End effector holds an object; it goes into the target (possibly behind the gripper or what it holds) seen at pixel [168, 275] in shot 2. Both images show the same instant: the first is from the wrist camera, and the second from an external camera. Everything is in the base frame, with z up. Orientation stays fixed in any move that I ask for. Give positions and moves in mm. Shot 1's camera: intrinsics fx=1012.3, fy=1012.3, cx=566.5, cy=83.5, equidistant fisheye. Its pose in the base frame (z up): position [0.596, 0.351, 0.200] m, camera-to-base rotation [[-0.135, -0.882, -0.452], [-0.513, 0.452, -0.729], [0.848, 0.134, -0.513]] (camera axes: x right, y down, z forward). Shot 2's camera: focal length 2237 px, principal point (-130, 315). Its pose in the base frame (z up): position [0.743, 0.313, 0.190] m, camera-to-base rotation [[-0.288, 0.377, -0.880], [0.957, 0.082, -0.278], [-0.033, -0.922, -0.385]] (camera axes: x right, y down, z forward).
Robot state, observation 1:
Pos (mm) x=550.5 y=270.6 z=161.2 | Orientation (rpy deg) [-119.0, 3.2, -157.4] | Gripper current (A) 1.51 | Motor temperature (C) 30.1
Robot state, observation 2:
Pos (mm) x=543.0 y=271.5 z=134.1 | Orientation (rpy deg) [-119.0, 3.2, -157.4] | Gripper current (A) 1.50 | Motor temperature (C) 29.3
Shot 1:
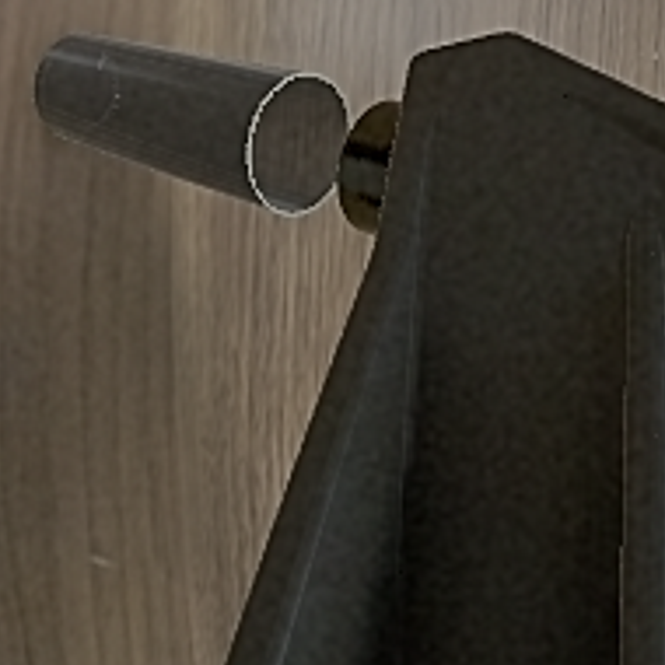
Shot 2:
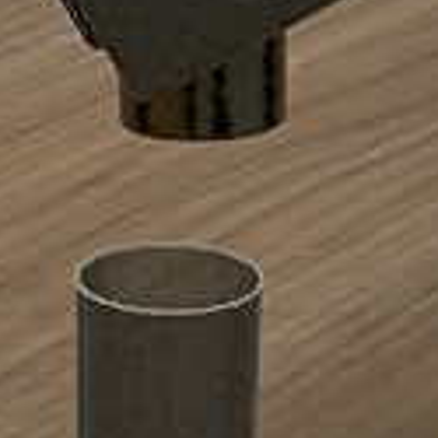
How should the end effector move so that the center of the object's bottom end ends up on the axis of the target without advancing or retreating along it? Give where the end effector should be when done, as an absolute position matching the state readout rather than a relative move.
x=540.5 y=268.1 z=134.1
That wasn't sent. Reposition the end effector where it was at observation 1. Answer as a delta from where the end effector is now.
x=7.5 y=-0.9 z=27.1
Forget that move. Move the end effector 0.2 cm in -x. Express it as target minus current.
x=-2.0 y=0.0 z=0.0
